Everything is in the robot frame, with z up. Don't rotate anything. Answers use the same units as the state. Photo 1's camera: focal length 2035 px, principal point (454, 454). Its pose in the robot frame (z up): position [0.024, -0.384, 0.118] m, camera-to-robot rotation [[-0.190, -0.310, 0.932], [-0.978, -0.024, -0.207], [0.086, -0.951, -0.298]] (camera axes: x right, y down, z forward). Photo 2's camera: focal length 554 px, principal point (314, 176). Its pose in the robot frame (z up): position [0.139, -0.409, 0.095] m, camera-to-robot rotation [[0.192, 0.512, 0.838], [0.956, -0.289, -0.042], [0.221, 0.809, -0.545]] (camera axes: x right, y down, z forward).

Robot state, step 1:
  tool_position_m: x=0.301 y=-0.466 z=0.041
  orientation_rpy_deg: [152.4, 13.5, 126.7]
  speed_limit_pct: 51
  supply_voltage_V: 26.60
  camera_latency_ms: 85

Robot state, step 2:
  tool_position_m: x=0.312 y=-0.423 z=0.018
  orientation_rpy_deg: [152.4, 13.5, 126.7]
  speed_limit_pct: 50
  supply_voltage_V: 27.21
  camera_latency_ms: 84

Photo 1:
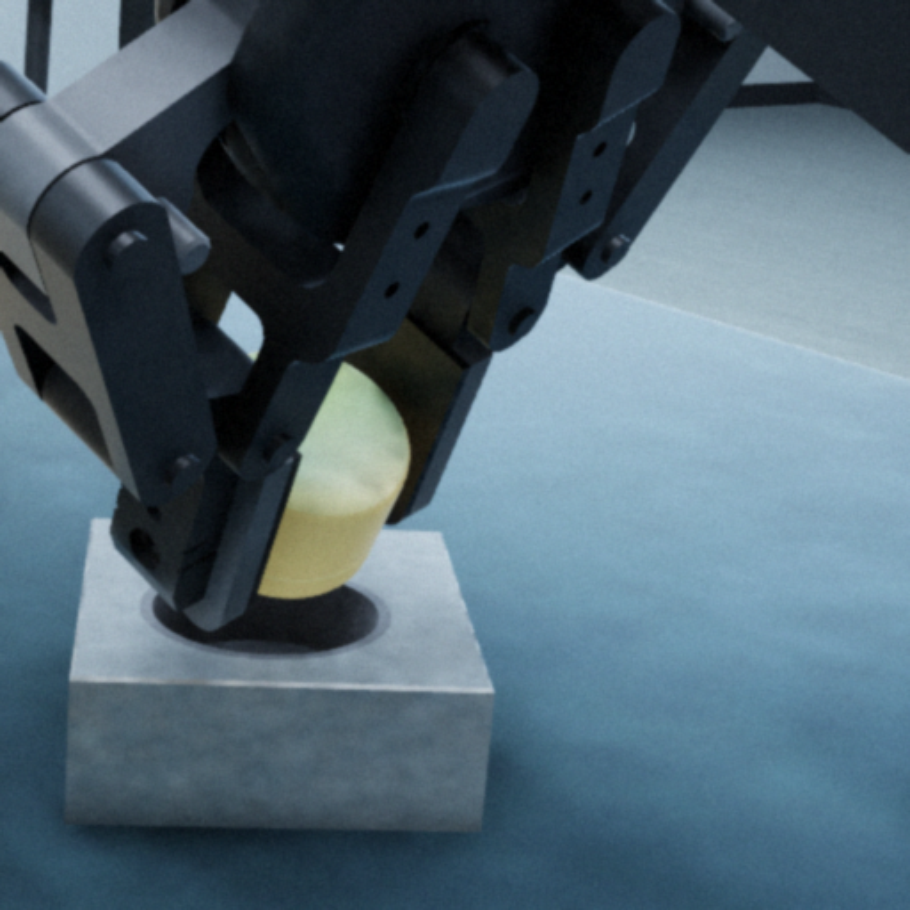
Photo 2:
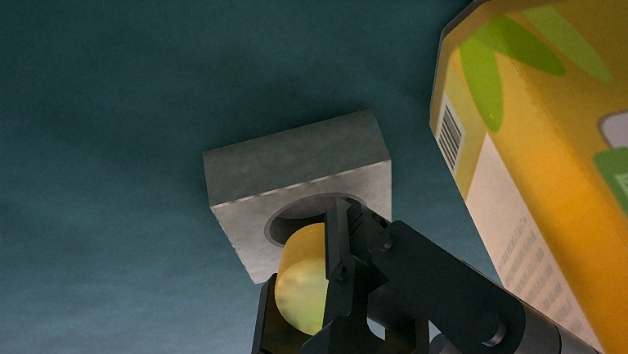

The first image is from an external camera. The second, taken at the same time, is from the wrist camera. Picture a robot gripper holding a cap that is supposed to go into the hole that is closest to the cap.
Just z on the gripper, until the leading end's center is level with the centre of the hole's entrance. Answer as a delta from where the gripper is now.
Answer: x=0.000 y=0.000 z=-0.016

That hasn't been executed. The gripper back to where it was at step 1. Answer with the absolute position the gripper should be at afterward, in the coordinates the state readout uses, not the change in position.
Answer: x=0.301 y=-0.466 z=0.041

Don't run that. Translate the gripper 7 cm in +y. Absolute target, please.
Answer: x=0.312 y=-0.353 z=0.018

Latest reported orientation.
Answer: [152.4, 13.5, 126.7]
